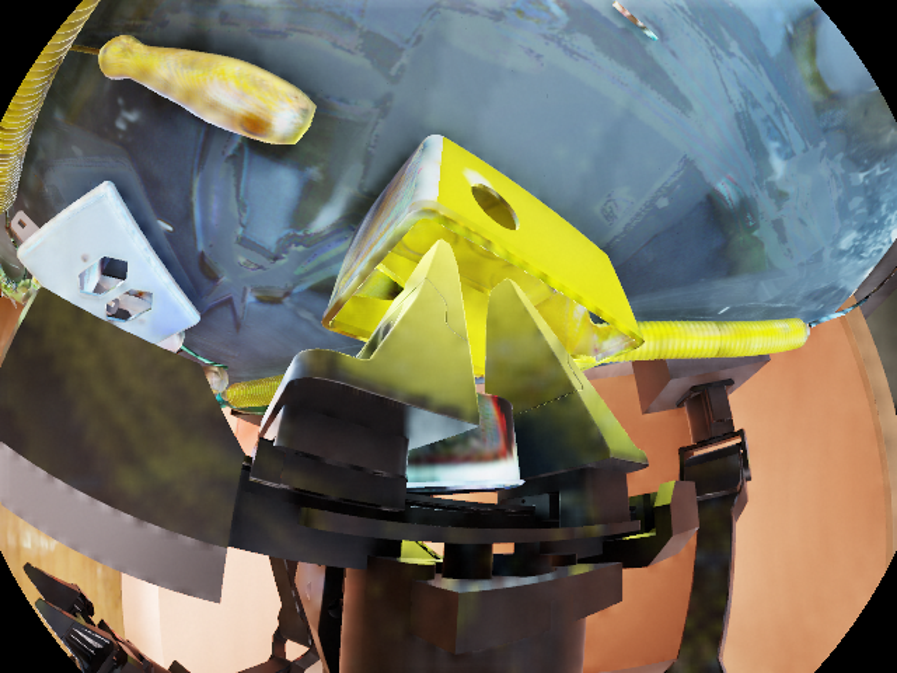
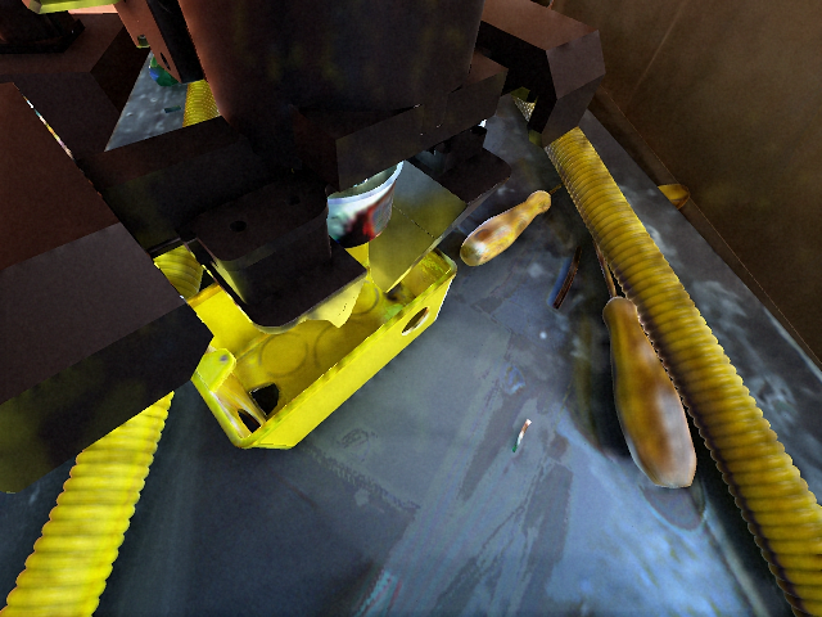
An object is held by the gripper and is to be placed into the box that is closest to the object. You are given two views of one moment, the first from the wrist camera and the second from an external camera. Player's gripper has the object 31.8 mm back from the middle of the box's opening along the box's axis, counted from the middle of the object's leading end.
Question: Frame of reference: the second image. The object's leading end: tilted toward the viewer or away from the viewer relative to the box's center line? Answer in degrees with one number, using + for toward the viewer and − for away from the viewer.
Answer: -3

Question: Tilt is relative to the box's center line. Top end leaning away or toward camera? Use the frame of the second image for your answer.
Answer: toward

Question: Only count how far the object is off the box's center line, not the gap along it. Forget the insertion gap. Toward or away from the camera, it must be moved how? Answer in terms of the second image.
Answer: Toward the camera

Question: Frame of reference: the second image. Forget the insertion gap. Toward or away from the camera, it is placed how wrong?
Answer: Too far away from the camera

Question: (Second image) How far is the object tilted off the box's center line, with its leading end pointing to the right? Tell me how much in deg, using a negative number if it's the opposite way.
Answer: +1

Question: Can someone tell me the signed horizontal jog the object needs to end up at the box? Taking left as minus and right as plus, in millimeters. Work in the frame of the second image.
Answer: -17 mm

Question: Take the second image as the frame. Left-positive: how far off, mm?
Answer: -17 mm
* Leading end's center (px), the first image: [447, 414]
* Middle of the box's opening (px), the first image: [498, 335]
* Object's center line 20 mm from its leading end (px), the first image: [450, 482]
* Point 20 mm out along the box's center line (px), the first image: [501, 388]
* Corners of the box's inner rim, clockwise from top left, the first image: [417, 213], [639, 343], [531, 388], [327, 326]
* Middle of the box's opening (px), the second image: [317, 291]
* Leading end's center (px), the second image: [339, 206]
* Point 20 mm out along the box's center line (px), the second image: [306, 261]
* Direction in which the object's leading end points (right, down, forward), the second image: [-0.04, 0.46, 0.89]
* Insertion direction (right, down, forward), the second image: [-0.03, 0.51, 0.86]
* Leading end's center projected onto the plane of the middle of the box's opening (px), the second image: [350, 261]
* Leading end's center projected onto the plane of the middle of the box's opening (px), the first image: [448, 321]

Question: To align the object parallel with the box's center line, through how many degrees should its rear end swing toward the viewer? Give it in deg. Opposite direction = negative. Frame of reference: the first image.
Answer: -1
